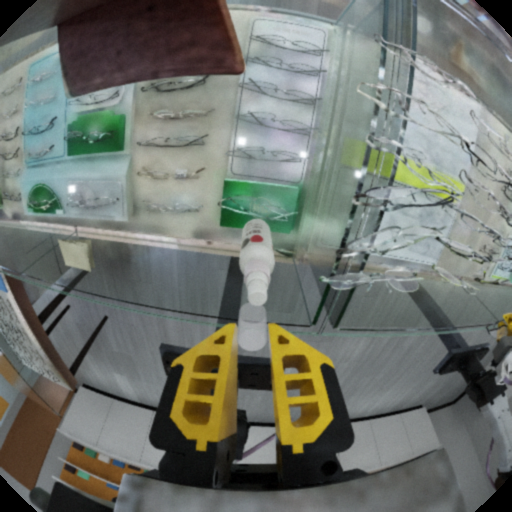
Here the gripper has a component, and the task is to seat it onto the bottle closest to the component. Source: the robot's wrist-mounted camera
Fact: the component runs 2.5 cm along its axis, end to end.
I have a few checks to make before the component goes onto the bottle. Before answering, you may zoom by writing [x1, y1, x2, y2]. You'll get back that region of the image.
[210, 260, 310, 360]
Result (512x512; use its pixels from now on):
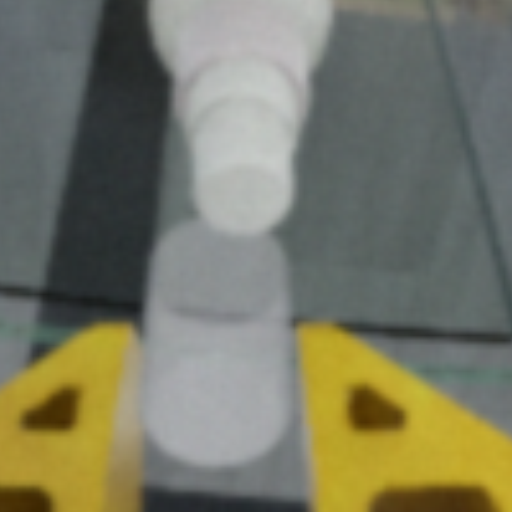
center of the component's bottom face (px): (218, 273)
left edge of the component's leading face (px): (149, 271)
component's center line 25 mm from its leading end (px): (214, 419)
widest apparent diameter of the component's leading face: 139 px
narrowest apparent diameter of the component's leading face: 110 px
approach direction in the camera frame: [0.01, -0.47, 0.88]
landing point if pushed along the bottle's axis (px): (220, 209)
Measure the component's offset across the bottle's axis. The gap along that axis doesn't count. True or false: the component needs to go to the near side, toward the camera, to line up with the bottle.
True
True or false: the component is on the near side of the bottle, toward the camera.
False
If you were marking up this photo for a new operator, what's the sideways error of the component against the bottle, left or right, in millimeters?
Left, 2.7 mm
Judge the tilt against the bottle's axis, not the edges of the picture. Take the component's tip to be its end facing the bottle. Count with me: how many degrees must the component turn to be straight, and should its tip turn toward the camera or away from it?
6 degrees, toward the camera.
